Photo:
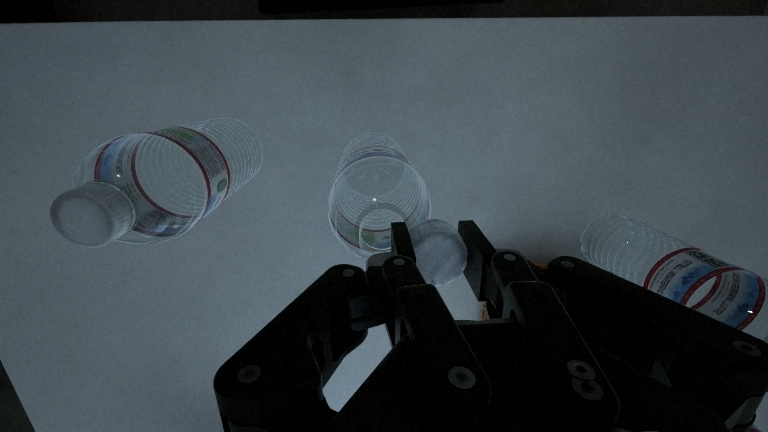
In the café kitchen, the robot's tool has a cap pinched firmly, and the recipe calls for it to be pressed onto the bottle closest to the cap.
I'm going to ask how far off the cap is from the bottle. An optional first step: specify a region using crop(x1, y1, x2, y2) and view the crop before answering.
crop(330, 120, 550, 340)
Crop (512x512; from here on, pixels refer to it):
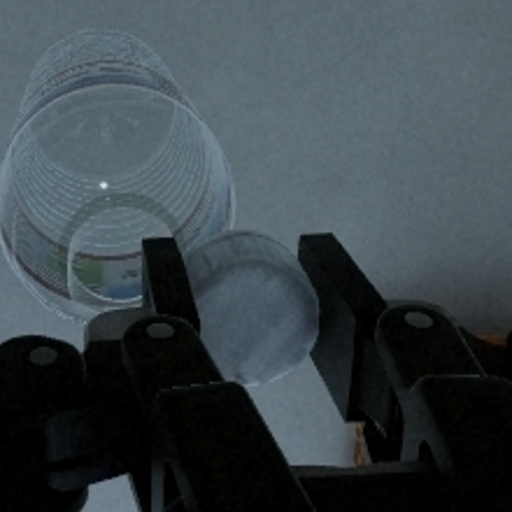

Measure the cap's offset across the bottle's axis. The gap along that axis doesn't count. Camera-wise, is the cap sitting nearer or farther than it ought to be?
farther

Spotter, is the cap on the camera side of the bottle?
No

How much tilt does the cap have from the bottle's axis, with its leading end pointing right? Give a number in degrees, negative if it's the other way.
0

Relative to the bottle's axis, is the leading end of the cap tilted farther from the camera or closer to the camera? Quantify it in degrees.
Closer, 1 degree
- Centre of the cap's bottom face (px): (237, 293)
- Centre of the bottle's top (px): (122, 257)
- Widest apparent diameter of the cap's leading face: 136 px
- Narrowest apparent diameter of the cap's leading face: 121 px
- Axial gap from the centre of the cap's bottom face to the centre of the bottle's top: 18.4 mm
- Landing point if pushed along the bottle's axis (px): (222, 259)
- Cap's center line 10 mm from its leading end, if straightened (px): (246, 314)
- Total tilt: 1 degree
